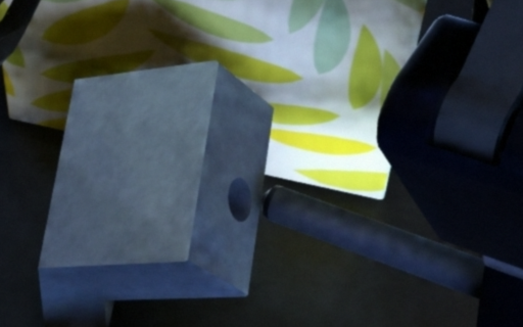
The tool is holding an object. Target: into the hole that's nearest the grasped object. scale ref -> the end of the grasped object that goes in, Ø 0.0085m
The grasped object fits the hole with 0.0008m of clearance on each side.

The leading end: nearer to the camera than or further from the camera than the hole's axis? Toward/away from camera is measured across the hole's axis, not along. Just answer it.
further
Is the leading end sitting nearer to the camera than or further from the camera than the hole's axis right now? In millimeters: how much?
further, 8.0 mm
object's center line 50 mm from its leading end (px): [461, 271]
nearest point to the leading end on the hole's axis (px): [245, 199]
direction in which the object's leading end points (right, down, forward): [-0.86, -0.32, 0.40]
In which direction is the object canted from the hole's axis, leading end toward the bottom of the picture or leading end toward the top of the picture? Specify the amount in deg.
up, 22°
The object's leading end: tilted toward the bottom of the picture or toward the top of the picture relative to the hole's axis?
up
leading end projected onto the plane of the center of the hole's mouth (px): [258, 199]
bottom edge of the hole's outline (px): [241, 221]
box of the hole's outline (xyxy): [228, 177, 251, 221]
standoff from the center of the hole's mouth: 1.4 mm
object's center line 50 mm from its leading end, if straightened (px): [464, 184]
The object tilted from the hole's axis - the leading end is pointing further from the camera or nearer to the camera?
nearer
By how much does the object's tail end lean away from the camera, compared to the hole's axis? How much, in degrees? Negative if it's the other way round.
5
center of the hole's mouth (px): [240, 199]
